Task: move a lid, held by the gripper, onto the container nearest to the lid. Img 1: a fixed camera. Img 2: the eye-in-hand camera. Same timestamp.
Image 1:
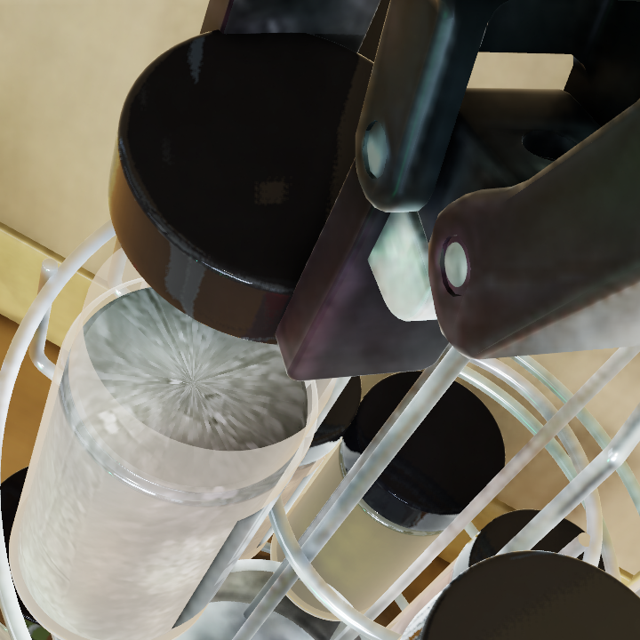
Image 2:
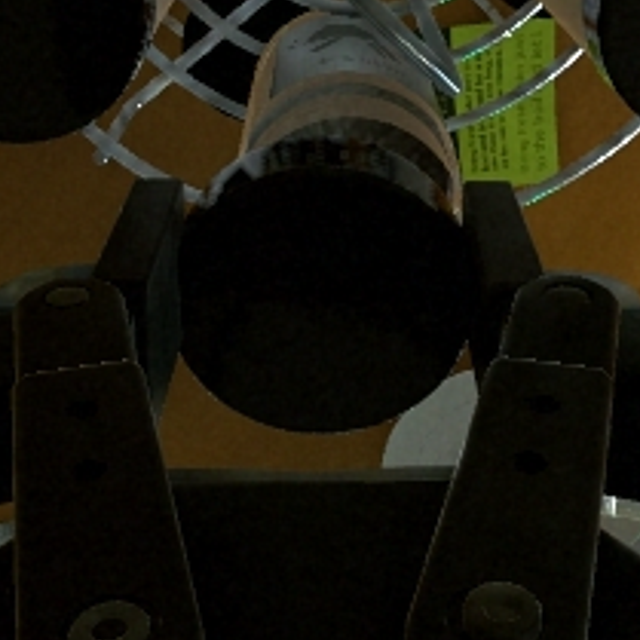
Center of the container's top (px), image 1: (193, 381)
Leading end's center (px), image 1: (270, 209)
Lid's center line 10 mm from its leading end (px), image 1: (286, 162)
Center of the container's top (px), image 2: (347, 196)
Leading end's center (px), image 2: (322, 269)
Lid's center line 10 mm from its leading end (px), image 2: (322, 302)
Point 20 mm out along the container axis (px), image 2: (350, 238)
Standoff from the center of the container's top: 39.0 mm
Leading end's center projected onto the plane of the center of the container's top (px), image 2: (321, 181)
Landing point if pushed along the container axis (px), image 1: (205, 354)
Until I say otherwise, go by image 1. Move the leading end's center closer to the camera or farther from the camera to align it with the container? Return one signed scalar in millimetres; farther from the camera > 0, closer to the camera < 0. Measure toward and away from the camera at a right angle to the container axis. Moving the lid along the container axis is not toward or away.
-5.7
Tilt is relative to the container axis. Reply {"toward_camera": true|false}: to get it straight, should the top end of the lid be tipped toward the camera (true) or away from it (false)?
{"toward_camera": false}
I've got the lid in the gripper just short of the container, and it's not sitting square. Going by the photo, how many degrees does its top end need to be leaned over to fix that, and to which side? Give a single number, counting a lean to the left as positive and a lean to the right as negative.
-3.7°
